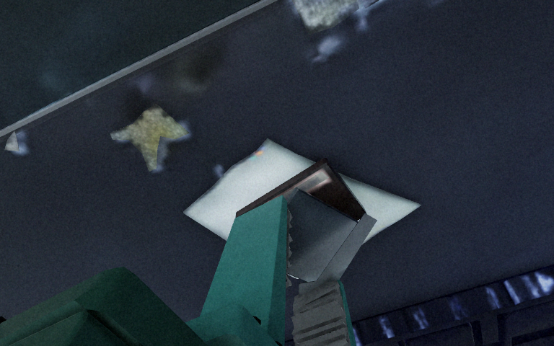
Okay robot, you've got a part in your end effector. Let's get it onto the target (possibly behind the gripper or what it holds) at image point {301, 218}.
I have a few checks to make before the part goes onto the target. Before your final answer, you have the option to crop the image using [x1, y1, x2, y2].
[240, 90, 460, 310]
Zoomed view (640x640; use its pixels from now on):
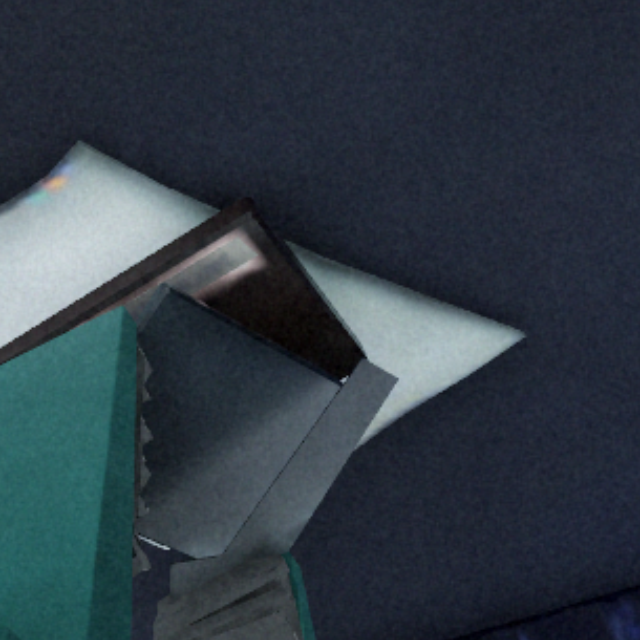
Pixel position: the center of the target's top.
(179, 373)
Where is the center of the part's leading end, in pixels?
(187, 427)
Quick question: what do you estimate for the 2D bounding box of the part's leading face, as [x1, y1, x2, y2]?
[29, 278, 339, 558]
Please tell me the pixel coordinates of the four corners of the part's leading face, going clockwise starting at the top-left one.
(161, 278), (339, 377), (210, 558), (29, 479)
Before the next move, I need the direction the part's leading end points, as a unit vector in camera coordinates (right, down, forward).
[-0.20, -0.32, 0.93]
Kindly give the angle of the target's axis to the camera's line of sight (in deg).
42°
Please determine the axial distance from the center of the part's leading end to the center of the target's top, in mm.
13 mm
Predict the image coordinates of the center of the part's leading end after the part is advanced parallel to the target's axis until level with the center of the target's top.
(177, 371)
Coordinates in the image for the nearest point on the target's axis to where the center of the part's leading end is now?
(188, 429)
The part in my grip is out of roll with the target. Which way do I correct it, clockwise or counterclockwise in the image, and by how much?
Clockwise, by 19°.
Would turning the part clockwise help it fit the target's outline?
Yes.
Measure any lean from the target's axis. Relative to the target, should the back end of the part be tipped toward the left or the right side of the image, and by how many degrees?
Toward the left side, 11 degrees
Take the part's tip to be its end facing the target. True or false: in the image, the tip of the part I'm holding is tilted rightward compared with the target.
False
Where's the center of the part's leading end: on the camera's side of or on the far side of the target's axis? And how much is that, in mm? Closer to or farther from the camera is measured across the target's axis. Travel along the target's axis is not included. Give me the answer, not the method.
Camera's side, 1 mm
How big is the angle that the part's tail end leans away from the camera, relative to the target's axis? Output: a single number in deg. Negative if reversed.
-13
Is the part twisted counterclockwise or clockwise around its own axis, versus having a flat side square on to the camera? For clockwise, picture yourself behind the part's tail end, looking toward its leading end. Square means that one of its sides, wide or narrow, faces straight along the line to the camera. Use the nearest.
Counterclockwise
